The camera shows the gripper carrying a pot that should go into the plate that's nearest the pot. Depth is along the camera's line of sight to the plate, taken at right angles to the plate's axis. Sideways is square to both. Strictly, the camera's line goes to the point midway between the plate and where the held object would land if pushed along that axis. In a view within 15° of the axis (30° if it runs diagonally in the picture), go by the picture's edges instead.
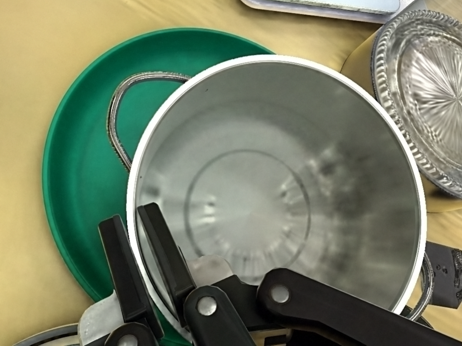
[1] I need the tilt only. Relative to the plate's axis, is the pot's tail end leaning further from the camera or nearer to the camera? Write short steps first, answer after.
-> Leading end at (249, 212)
50 mm back along its center line: (287, 203)
If it were straight, that would be at (300, 190)
The difference has a component of 17.1 px nearer to the camera
At about 2.14 px/mm, that's 17.1 / 2.14 = 8.0 mm
Its tail end leans asin(8.0 / 50) = 9° that way, so its leading end points further from the camera
Answer: Nearer
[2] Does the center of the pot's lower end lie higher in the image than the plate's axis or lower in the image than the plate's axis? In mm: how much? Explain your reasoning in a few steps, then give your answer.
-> Leading end at (249, 212), plate at (229, 170)
Gap along the axis ≈ 7.6 mm
Pushed straight in, it lands at (244, 215)
Its miss has a component of 46.3 px toward the bottom of the picture
Scale that way ≈ 1.82 px/mm
Offset = 46.3 / 1.82 = 25.4 mm
Answer: 25.4 mm lower
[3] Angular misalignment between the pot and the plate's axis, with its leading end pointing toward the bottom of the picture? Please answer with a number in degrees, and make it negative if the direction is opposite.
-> -1
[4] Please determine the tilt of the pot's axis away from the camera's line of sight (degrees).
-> 18
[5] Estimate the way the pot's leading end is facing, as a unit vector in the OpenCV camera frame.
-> [-0.25, 0.19, 0.95]
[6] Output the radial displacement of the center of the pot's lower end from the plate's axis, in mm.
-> 26.3
